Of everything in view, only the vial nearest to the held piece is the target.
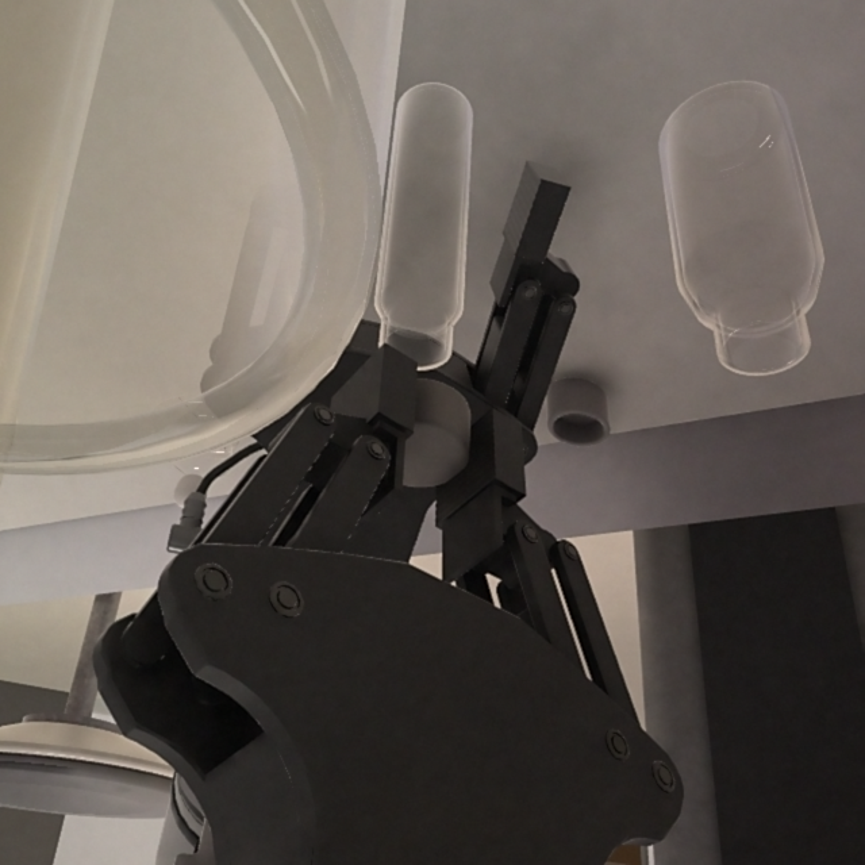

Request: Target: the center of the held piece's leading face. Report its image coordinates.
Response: (420, 412)
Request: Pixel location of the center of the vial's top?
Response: (414, 354)
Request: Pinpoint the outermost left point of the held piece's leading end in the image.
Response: (371, 407)
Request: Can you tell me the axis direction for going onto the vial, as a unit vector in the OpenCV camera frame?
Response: [0.06, -0.85, 0.52]
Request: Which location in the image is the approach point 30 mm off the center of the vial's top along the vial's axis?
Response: (404, 473)
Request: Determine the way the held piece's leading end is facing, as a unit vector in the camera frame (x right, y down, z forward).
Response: [0.06, -0.73, 0.68]
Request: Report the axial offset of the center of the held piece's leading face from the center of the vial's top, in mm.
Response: 18.1 mm
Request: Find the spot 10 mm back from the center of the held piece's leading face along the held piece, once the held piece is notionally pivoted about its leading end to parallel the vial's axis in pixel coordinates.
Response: (417, 454)
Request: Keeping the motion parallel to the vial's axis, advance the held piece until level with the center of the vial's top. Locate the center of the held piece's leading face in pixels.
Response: (426, 341)
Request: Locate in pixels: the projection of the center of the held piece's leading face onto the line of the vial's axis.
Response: (408, 424)
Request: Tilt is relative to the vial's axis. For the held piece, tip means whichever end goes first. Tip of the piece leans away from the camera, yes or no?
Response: Yes
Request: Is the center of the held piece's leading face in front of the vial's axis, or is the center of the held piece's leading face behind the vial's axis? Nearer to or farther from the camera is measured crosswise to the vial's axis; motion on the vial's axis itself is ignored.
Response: in front
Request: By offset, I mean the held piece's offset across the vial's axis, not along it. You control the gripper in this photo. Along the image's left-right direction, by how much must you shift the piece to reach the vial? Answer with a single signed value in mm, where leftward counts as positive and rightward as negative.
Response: +2.3 mm
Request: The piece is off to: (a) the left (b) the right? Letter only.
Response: b
